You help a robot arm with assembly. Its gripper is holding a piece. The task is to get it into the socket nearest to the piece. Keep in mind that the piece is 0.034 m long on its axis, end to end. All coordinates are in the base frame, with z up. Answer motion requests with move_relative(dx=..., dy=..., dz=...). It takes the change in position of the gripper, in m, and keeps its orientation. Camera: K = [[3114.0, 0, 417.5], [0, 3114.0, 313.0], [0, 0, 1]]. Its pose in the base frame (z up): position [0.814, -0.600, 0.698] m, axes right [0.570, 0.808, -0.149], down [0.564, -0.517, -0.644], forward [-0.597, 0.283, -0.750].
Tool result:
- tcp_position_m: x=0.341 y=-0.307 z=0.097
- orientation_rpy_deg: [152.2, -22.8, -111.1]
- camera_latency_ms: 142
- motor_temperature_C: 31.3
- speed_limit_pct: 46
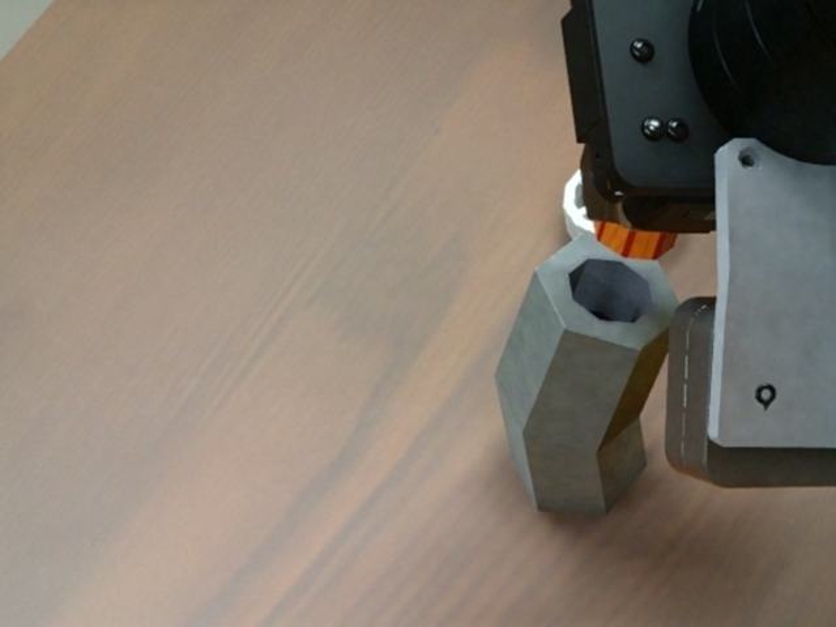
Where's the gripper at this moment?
x=0.341 y=-0.307 z=0.097

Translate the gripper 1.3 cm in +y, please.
move_relative(dx=0.000, dy=0.013, dz=0.000)
